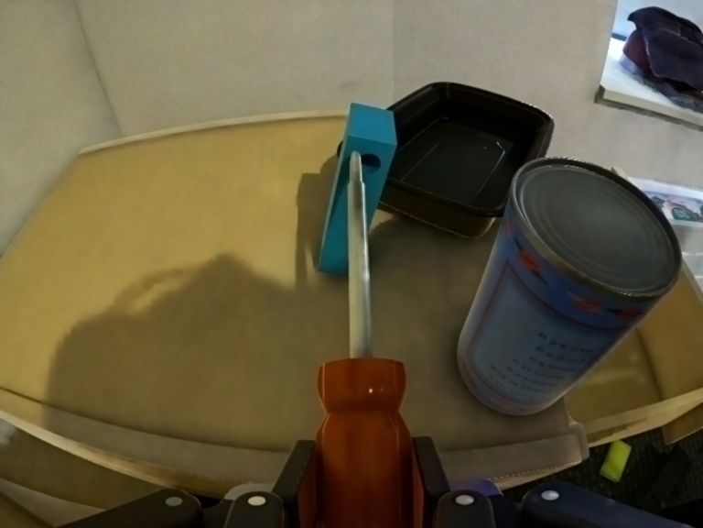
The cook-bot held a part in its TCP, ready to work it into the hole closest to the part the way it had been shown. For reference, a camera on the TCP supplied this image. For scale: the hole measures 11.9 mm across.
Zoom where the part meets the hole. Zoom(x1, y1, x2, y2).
zoom(320, 120, 430, 230)
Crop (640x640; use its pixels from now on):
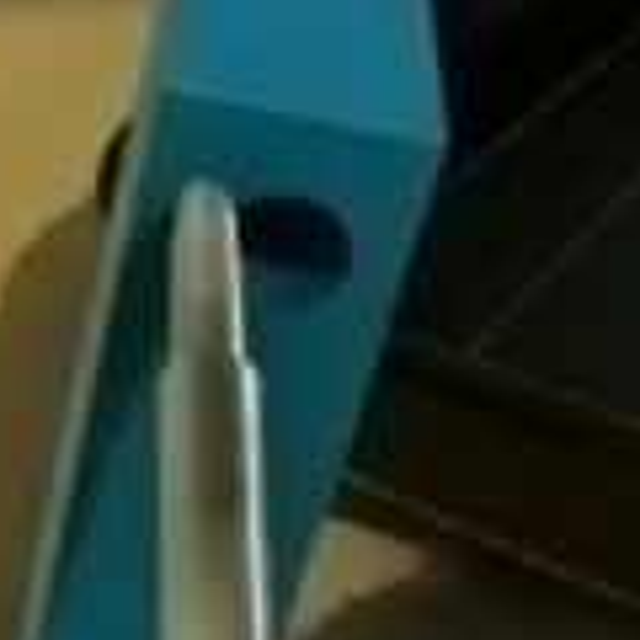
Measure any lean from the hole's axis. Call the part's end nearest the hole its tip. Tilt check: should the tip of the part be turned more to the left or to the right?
right
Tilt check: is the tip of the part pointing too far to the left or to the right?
left
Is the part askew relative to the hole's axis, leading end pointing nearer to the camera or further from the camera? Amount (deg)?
nearer, 11.9°
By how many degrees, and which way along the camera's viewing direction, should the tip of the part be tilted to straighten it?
11.9° away from the camera
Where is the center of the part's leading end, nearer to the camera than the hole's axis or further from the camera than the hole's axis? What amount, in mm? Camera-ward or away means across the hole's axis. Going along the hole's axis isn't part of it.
nearer, 9.3 mm
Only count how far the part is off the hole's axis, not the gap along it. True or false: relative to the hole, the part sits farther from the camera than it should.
False
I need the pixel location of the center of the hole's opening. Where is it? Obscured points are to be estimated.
(282, 255)
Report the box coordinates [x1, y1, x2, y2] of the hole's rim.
[212, 196, 352, 311]
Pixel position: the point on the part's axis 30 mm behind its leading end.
(211, 464)
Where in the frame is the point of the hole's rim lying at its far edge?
(279, 312)
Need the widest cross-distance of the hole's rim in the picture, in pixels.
139 px
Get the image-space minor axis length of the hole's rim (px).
115 px
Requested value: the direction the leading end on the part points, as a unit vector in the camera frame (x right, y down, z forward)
[-0.02, -0.87, 0.49]
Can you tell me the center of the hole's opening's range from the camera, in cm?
17.8 cm
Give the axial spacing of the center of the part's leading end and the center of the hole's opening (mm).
3.8 mm
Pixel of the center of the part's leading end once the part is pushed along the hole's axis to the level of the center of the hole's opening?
(203, 158)
